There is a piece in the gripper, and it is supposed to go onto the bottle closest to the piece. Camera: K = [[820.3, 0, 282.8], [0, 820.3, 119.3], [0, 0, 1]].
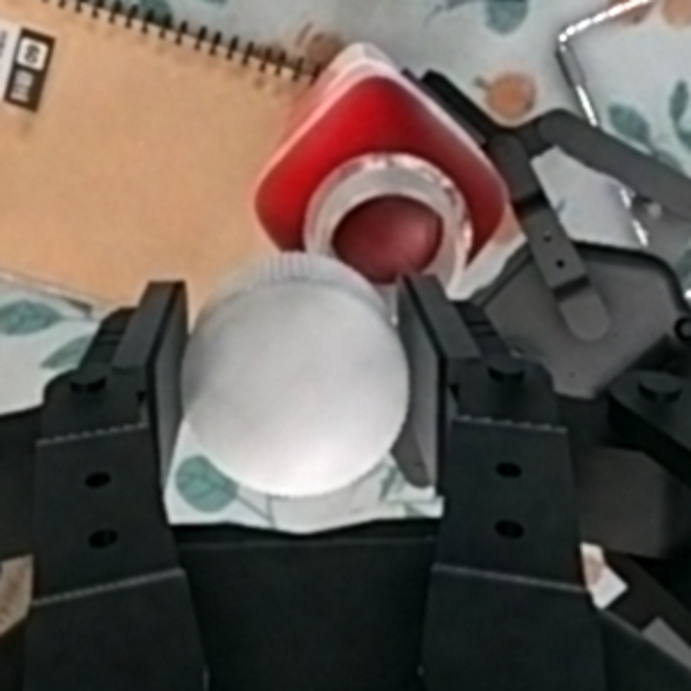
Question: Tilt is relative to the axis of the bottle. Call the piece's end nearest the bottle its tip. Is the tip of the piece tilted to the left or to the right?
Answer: The tip is tilted to the left.
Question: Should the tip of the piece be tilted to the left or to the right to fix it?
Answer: The tip should be tilted to the right.
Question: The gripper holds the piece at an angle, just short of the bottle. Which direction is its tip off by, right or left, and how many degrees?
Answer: Left, 3 degrees
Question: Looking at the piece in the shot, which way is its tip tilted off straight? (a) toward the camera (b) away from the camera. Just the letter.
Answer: b
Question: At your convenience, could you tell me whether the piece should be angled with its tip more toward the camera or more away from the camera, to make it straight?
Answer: Toward
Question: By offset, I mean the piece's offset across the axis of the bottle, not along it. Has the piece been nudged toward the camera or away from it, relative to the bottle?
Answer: Away from it
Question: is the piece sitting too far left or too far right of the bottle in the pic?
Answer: too far left
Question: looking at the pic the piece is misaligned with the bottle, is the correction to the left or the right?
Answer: to the right
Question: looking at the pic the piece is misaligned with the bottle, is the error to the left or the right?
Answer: to the left
